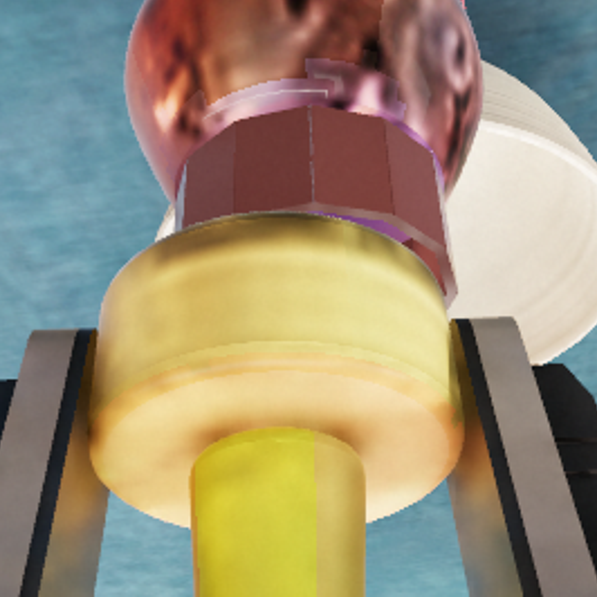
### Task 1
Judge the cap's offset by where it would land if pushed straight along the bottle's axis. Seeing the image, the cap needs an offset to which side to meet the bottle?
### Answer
The right
